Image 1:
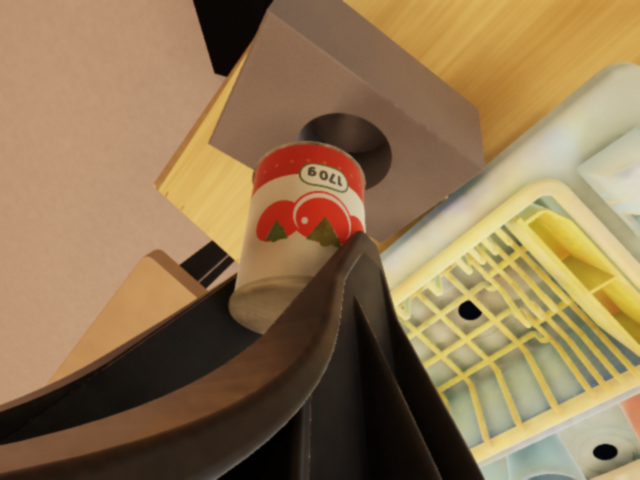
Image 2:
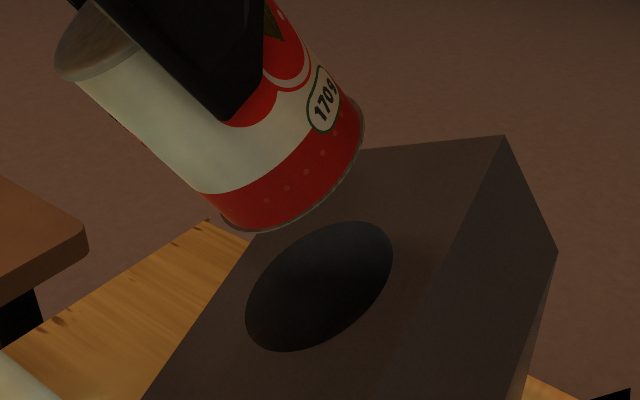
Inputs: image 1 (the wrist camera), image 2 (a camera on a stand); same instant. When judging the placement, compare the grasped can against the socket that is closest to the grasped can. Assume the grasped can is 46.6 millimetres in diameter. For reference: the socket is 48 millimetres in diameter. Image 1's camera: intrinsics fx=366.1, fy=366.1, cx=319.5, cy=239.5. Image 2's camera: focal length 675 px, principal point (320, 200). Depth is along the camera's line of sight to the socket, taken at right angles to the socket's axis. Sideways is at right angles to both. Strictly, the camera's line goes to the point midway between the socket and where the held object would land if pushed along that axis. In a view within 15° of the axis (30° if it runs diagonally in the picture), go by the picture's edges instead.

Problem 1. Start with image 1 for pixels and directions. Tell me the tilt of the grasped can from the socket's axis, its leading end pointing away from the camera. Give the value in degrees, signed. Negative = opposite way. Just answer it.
-1.6

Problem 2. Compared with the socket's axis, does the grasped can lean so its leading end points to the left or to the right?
Left

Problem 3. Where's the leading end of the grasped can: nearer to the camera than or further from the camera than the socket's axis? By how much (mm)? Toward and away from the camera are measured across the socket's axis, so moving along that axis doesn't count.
8.7 mm nearer

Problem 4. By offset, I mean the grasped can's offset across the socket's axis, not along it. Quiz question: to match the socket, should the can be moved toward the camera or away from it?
Away from it
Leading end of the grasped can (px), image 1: (308, 185)
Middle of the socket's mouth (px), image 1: (342, 156)
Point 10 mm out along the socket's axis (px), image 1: (339, 170)
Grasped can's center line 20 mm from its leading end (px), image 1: (306, 223)
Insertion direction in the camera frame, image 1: [0.20, -0.77, 0.61]
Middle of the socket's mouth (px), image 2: (316, 281)
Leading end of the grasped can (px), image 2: (288, 159)
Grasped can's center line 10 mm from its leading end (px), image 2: (265, 135)
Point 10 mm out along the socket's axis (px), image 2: (298, 258)
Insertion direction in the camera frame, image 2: [0.49, 0.71, 0.51]
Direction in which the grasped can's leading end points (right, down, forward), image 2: [0.54, 0.57, 0.62]
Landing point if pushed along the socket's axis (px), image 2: (348, 247)
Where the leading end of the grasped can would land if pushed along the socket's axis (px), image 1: (324, 136)
